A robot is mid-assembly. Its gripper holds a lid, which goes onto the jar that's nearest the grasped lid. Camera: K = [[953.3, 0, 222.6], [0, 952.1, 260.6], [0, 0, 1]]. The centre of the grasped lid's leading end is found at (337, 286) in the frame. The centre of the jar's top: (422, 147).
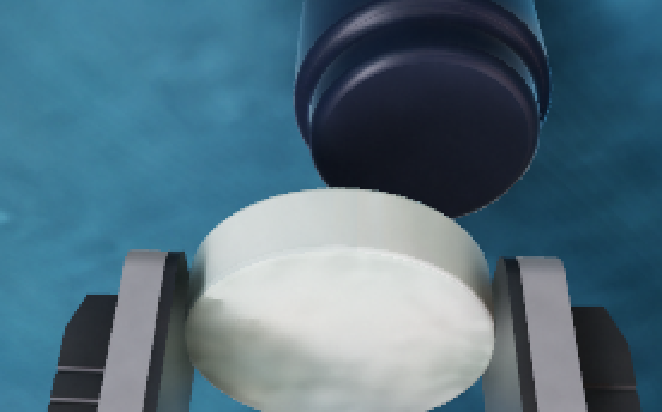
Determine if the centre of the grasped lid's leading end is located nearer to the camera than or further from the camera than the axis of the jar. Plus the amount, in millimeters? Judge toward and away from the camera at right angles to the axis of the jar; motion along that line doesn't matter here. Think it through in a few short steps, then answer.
Leading end at (337, 286), jar at (422, 147)
Gap along the axis ≈ 27.1 mm
Pushed straight on, it lands at (339, 155)
Its miss has a component of 5.1 px further from the camera
Scale that way ≈ 5.01 px/mm
Offset = 5.1 / 5.01 = 1.0 mm
Answer: further, 1.0 mm
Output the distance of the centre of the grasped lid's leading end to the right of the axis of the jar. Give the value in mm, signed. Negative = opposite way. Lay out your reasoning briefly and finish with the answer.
Leading end at (337, 286), jar at (422, 147)
Gap along the axis ≈ 27.1 mm
Pushed straight on, it lands at (339, 155)
Its miss has a component of 83.3 px to the left
Scale that way ≈ 6.62 px/mm
Offset = 83.3 / 6.62 = 12.6 mm
Answer: -12.6
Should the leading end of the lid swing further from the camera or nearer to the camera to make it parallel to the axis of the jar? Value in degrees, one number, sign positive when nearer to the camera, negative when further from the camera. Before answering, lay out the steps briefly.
If it were straight, the lid would be seen about 48° from end-on
It's seen about 53° from end-on
Its rear end leans 53 - 48 = 5° further from the camera, so its leading end points nearer to the camera
Answer: -5
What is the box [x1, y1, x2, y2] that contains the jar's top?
[310, 52, 539, 227]
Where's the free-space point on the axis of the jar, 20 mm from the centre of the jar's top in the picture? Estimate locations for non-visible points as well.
(429, 241)
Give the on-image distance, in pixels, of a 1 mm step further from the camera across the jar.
5.1
